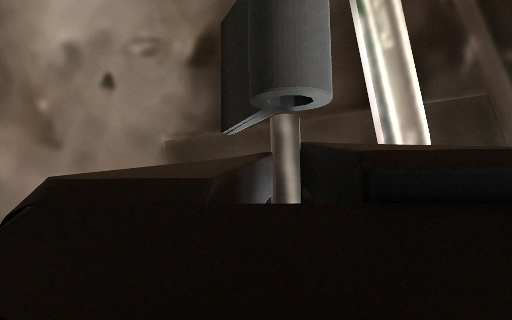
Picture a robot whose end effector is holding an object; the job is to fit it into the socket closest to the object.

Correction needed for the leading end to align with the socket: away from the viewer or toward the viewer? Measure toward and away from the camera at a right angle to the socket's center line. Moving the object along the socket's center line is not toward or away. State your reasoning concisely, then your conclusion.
Leading end at (284, 118), socket at (290, 101)
Gap along the axis ≈ 2.3 mm
Pushed straight in, it lands at (284, 109)
Its miss has a component of 8.4 px away from the viewer
Scale that way ≈ 0.97 px/mm
Offset = 8.4 / 0.97 = 8.7 mm
So: Toward
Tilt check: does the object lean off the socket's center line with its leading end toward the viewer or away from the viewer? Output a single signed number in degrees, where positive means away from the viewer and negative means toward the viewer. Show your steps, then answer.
If it were straight, the object would be seen about 77° from end-on
It's seen about 72° from end-on
Its back end leans 77 - 72 = 5° toward the viewer, so its leading end points away from the viewer
So: 5
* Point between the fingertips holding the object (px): (286, 171)
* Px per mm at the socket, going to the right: 4.0
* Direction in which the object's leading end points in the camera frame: [-0.02, -0.98, 0.22]
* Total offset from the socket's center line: 8.7 mm
